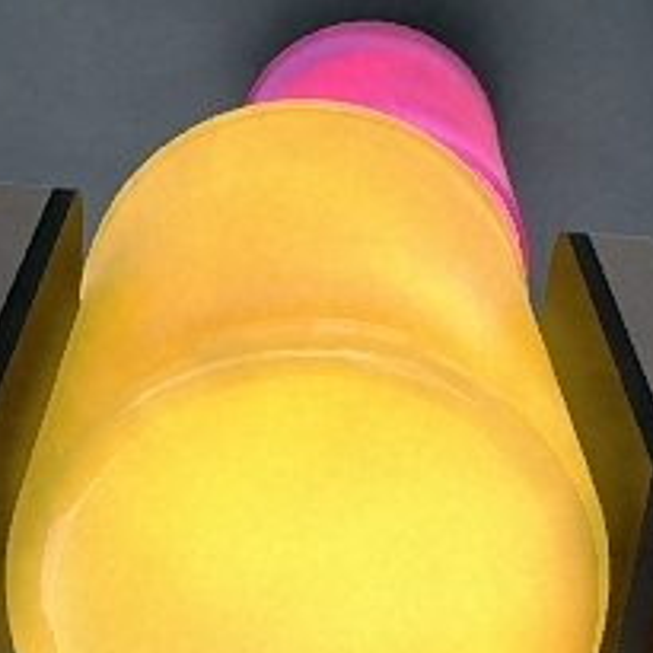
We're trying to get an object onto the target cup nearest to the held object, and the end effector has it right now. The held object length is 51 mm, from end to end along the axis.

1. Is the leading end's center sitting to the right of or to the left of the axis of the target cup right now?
Left
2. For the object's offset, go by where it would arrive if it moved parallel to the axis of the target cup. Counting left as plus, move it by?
-8 mm
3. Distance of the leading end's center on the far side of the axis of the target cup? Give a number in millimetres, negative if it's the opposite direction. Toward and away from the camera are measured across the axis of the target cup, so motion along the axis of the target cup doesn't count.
-4
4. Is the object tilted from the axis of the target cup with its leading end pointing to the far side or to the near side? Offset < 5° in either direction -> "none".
none
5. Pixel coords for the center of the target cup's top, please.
[386, 275]
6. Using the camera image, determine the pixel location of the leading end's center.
[305, 318]
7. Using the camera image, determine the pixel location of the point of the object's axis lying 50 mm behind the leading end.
[309, 602]
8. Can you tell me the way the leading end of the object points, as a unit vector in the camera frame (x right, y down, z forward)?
[-0.04, -0.33, 0.94]
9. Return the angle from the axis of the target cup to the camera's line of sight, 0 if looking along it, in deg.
17°
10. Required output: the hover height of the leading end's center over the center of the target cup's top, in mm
23 mm
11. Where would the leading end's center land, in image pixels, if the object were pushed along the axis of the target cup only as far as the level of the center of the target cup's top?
[305, 242]
